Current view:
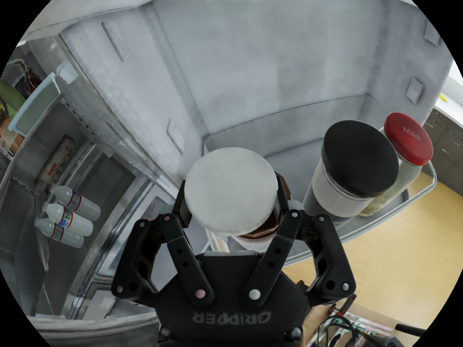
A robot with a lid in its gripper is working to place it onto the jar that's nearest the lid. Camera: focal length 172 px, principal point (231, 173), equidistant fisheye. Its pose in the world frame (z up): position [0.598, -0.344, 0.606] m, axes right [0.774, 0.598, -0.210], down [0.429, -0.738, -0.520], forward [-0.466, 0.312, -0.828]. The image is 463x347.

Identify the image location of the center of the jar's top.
(252, 196)

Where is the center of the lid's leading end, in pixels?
(231, 192)

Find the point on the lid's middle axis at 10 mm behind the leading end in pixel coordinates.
(230, 187)

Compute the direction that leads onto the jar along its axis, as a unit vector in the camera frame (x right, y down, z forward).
[0.21, 0.52, 0.83]

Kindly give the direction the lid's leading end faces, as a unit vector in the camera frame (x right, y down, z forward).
[0.05, 0.50, 0.86]

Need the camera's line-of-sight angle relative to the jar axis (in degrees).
25°

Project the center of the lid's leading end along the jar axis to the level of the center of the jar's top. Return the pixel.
(233, 197)

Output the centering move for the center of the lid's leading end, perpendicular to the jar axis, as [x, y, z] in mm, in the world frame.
[13.9, 9.0, 0.0]

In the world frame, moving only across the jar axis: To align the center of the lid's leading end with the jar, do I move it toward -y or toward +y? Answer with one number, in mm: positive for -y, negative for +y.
-9

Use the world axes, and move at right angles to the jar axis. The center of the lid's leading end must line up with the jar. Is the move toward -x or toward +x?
+x

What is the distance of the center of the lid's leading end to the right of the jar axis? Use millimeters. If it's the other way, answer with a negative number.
-15

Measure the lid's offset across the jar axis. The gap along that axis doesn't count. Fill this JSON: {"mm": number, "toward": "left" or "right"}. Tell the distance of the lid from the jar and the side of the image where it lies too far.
{"mm": 15, "toward": "left"}

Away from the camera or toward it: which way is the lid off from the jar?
away

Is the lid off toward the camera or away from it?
away

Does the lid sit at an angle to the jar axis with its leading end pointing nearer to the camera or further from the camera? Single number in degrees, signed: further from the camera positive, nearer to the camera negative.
+5

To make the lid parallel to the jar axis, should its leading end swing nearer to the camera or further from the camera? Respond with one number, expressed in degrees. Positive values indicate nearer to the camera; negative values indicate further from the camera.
+5

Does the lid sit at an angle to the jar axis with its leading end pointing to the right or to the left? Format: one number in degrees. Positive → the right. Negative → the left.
-8

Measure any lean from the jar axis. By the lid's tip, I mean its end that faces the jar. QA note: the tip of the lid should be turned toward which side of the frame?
Right

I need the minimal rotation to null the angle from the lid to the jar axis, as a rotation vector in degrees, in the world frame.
[4, -8, 0]

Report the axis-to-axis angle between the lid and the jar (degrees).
9°
